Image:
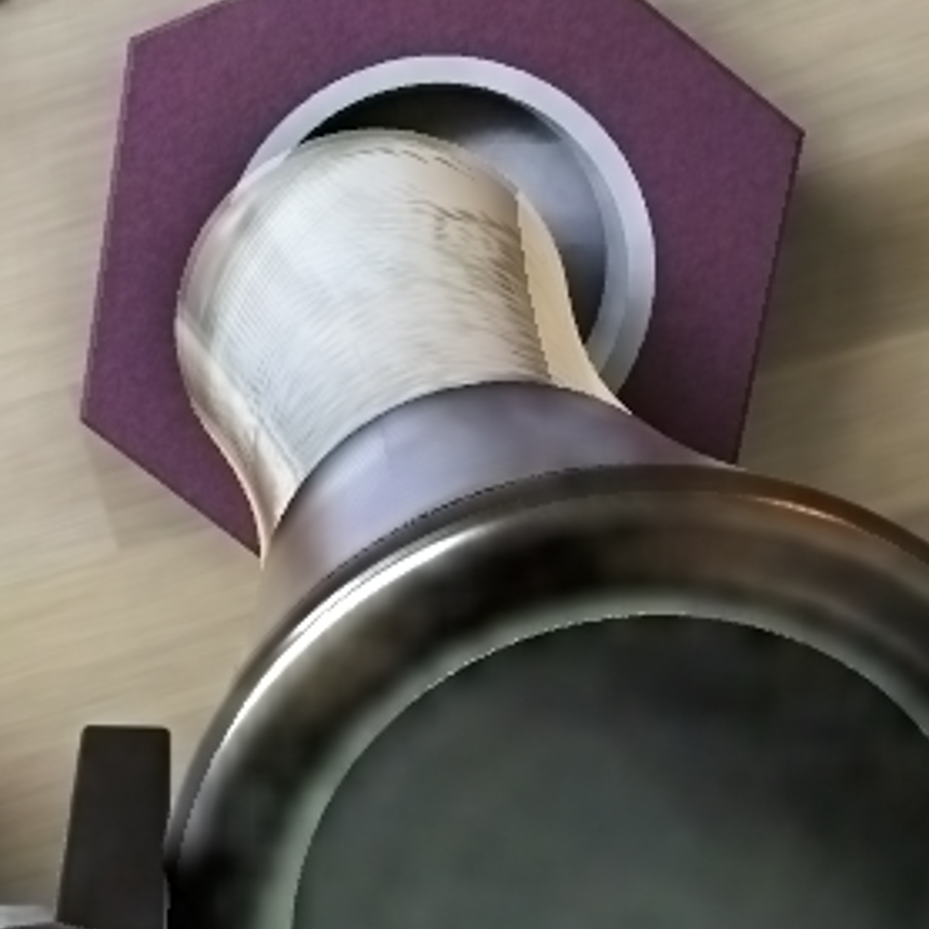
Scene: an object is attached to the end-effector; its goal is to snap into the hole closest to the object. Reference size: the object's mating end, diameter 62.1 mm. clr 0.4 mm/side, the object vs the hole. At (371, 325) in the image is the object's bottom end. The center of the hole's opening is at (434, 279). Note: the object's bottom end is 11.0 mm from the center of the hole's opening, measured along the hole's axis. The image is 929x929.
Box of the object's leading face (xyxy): [175, 127, 566, 511]
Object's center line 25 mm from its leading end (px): (387, 362)
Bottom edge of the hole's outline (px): (428, 468)
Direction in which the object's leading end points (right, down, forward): [0.02, -0.28, 0.96]
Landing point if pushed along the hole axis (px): (365, 315)
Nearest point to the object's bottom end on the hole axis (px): (442, 288)
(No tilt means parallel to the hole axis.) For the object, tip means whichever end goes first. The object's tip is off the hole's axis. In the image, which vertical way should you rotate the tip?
Down
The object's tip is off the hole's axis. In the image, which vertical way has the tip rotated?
Up
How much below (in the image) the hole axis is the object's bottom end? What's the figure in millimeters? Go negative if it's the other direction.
5.9
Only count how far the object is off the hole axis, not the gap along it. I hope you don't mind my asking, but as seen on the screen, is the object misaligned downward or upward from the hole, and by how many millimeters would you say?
Downward, 5.9 mm
